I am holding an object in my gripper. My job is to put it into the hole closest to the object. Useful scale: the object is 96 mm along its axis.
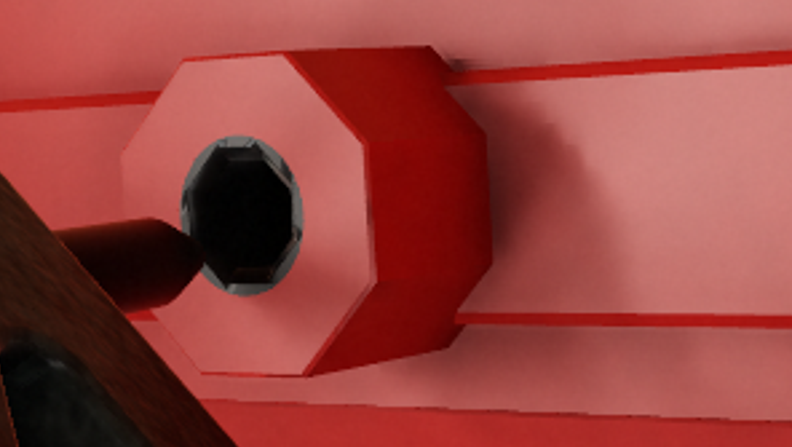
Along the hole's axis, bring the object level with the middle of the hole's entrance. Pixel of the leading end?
(209, 253)

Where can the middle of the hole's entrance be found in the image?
(240, 215)

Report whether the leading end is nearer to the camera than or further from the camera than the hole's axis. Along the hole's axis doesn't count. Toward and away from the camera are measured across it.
further

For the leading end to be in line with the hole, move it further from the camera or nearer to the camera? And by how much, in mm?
nearer, 3 mm

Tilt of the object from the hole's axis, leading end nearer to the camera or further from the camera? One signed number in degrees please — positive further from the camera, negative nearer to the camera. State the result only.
14

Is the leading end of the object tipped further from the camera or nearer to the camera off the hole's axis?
further

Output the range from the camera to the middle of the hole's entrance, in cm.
16.3 cm

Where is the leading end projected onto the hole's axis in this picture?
(222, 217)

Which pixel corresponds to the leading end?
(190, 256)

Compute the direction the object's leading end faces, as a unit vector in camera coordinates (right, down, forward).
[0.38, 0.00, 0.92]

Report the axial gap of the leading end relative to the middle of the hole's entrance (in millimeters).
2 mm
